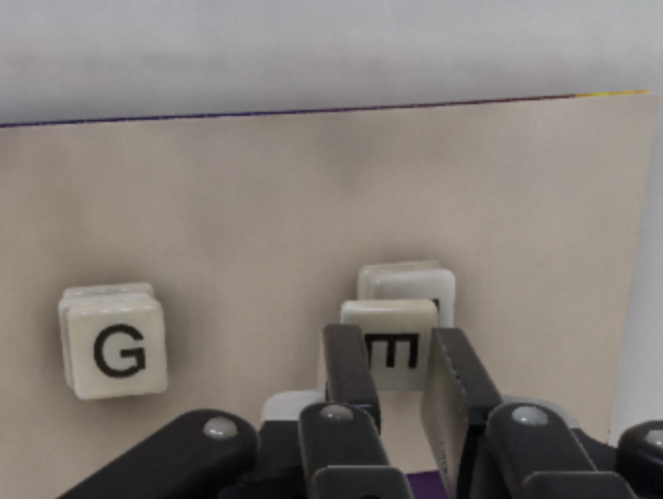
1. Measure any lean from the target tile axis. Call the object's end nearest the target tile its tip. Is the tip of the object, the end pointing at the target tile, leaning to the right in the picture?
Yes

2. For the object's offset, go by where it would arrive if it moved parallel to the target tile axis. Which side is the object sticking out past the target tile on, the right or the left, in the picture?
left

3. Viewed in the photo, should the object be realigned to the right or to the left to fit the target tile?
Right

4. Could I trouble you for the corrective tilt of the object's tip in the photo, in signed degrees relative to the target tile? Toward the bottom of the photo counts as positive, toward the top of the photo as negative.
+5°

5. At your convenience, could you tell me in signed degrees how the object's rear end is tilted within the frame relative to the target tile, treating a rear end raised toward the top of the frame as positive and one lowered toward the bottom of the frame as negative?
-5°

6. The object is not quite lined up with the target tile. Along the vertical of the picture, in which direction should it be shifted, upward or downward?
Upward

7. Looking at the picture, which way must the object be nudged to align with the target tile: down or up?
Up

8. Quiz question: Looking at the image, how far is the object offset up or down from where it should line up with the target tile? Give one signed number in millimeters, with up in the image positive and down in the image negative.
-1.8 mm
